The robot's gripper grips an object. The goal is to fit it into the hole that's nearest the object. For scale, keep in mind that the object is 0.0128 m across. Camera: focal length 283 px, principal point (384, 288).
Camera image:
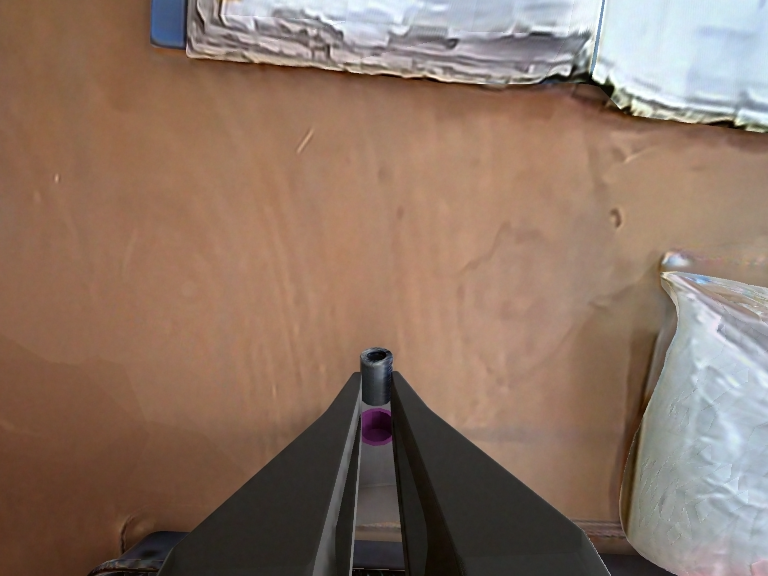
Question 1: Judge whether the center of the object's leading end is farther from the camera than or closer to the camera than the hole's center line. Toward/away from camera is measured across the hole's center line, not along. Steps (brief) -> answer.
Leading end at (376, 396), hole at (377, 425)
Gap along the axis ≈ 20.4 mm
Pushed straight in, it lands at (376, 433)
Its miss has a component of 7.4 px closer to the camera
Scale that way ≈ 1.96 px/mm
Offset = 7.4 / 1.96 = 3.8 mm
So: closer
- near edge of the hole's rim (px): (377, 441)
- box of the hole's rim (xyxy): [358, 411, 395, 441]
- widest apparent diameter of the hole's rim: 37 px
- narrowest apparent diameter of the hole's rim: 30 px
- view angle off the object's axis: 52°
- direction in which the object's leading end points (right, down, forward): [-0.01, 0.95, 0.30]
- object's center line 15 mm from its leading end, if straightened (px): (376, 365)
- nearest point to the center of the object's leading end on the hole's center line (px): (377, 389)
